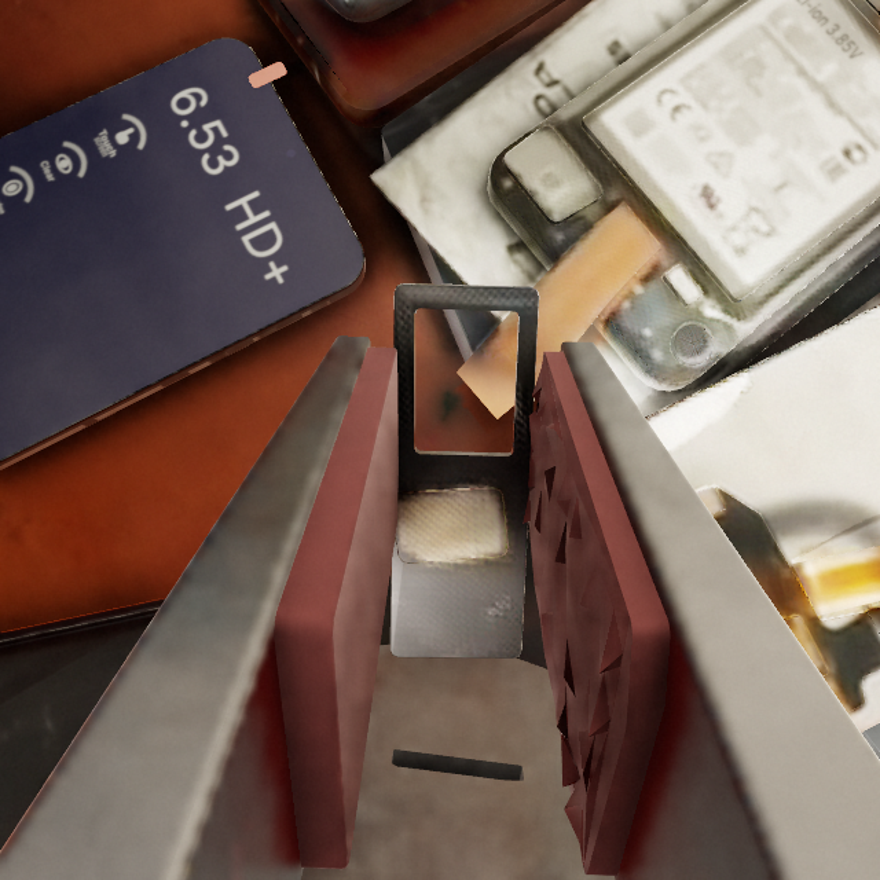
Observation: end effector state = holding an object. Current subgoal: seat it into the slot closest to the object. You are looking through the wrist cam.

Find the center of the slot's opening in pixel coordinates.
(457, 765)

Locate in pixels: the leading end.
(455, 657)

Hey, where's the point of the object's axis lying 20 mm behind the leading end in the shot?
(458, 501)

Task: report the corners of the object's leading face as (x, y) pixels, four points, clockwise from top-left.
(391, 651), (520, 656), (521, 663), (389, 657)

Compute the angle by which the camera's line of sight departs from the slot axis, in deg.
53

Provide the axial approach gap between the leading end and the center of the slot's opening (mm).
17.8

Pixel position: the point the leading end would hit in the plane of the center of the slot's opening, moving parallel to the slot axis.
(437, 781)

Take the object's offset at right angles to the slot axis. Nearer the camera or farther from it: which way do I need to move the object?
Farther from it.

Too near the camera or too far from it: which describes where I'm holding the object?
Too near the camera.

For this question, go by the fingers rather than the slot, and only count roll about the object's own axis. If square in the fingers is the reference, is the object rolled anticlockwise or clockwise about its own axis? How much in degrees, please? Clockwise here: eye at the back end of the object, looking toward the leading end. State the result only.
2° clockwise

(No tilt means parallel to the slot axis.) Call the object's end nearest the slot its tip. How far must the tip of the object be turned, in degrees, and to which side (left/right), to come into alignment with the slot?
6 degrees, left

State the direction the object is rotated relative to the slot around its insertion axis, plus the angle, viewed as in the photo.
clockwise, 2°

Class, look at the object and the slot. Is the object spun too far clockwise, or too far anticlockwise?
clockwise

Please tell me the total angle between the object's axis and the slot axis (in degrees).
6

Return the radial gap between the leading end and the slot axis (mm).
4.3
